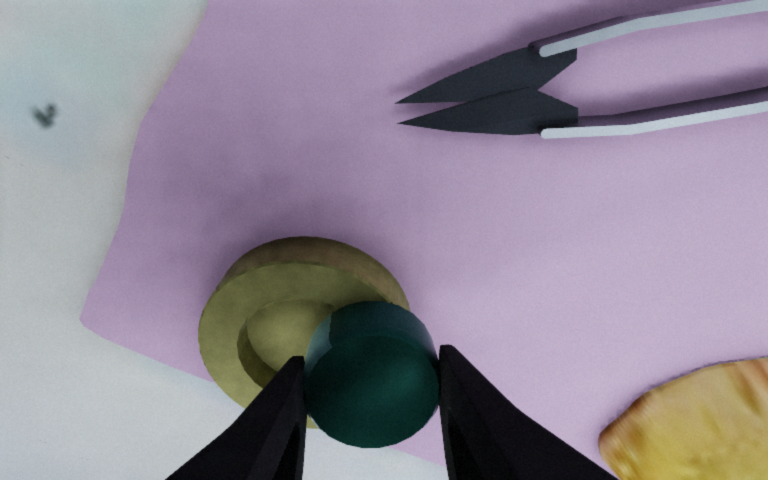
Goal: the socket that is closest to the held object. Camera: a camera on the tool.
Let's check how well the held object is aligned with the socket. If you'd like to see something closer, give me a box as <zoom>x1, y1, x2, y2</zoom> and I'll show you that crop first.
<zoom>160, 20, 620, 480</zoom>
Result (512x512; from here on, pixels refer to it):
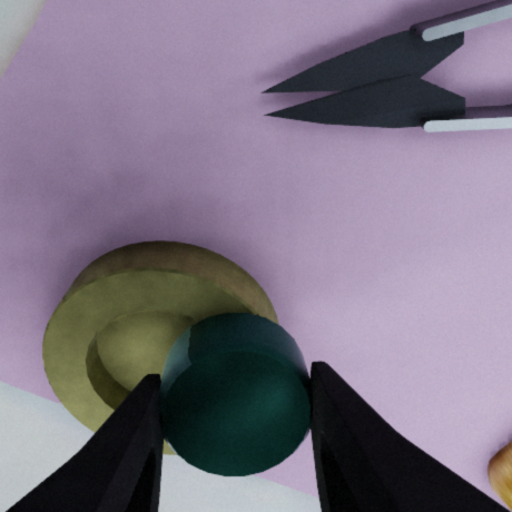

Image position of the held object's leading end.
[234, 377]

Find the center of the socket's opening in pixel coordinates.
[161, 372]

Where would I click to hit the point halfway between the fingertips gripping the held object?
[235, 389]

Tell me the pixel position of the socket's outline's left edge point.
[85, 359]

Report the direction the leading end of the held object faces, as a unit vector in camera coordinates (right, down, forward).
[-0.05, -0.31, 0.95]

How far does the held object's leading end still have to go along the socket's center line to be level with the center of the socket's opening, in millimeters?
4 mm

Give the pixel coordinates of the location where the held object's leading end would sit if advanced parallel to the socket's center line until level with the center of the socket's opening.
[235, 365]

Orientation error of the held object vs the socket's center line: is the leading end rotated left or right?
Left

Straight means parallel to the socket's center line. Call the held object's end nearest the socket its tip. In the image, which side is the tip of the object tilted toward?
Left

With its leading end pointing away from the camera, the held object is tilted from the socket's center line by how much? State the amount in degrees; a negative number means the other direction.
10

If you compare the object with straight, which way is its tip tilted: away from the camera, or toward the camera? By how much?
Away from the camera, 10 degrees

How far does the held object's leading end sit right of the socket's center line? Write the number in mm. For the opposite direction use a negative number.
18

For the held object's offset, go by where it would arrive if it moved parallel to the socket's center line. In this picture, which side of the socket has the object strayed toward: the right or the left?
It has strayed toward the right.

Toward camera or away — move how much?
6 mm away from the camera.
